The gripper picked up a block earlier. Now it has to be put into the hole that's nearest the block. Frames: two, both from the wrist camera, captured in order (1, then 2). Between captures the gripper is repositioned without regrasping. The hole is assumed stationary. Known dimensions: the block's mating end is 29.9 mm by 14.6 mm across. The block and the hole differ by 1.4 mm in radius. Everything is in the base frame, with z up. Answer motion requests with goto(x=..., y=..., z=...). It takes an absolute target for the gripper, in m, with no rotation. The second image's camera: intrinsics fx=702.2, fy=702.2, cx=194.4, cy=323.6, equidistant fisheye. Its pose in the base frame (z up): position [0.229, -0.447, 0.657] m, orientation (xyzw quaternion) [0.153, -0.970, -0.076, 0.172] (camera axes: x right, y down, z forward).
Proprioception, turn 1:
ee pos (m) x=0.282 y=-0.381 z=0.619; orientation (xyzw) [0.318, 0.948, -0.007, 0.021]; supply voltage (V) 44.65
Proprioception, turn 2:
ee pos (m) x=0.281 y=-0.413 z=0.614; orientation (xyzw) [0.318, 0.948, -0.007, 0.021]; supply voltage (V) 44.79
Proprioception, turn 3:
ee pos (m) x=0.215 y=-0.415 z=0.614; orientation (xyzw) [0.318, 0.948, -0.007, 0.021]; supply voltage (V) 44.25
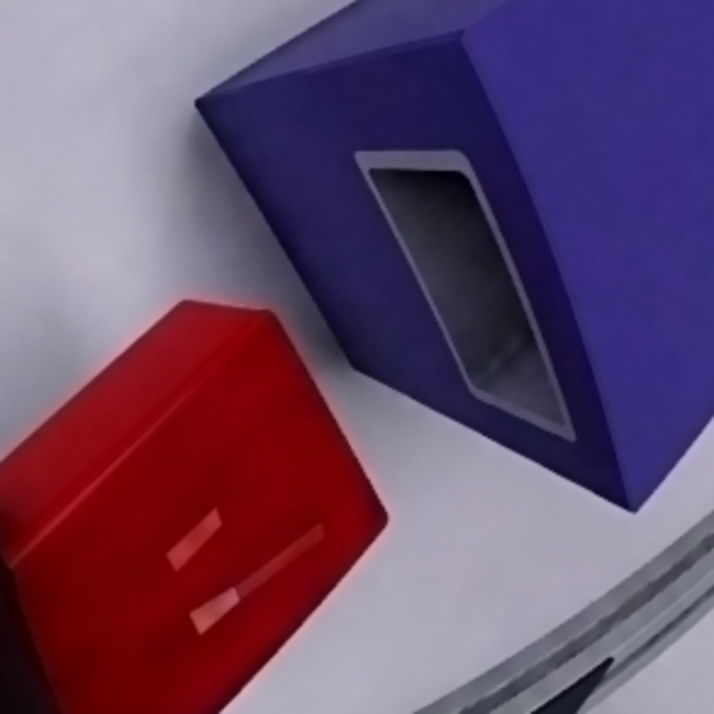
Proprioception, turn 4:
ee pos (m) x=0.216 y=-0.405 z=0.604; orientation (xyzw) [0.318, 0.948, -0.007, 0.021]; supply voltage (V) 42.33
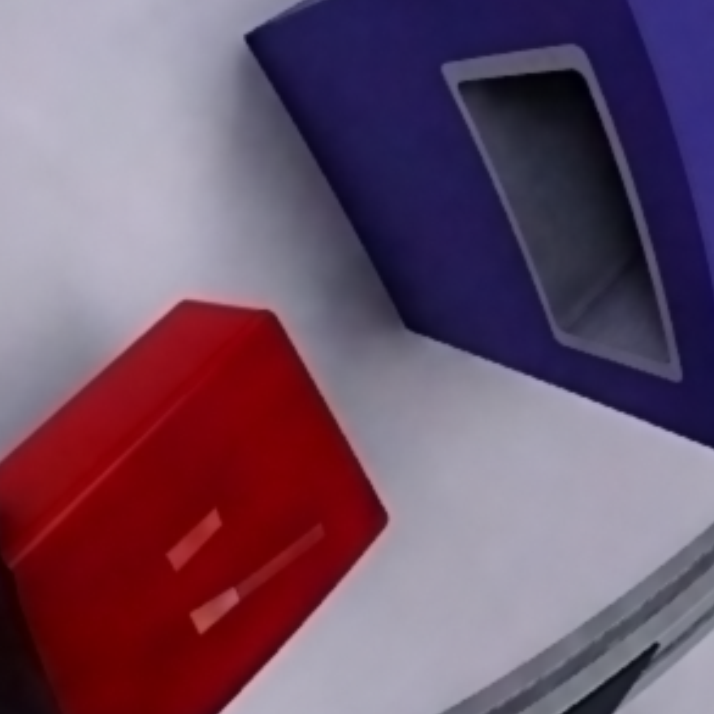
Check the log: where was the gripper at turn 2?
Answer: x=0.281 y=-0.413 z=0.614
